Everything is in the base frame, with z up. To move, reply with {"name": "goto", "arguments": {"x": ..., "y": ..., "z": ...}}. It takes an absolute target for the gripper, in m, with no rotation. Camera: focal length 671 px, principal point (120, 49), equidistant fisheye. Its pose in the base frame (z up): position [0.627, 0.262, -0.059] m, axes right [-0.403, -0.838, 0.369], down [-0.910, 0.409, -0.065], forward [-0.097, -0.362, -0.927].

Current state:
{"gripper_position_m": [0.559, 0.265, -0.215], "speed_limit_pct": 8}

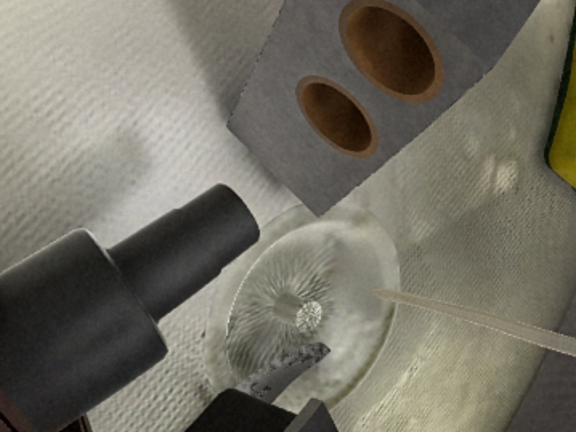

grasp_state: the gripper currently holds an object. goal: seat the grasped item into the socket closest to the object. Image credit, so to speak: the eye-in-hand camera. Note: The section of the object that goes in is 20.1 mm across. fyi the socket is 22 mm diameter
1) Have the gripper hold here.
{"name": "goto", "arguments": {"x": 0.559, "y": 0.265, "z": -0.215}}

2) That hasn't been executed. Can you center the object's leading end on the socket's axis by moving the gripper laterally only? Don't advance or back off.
{"name": "goto", "arguments": {"x": 0.562, "y": 0.266, "z": -0.207}}
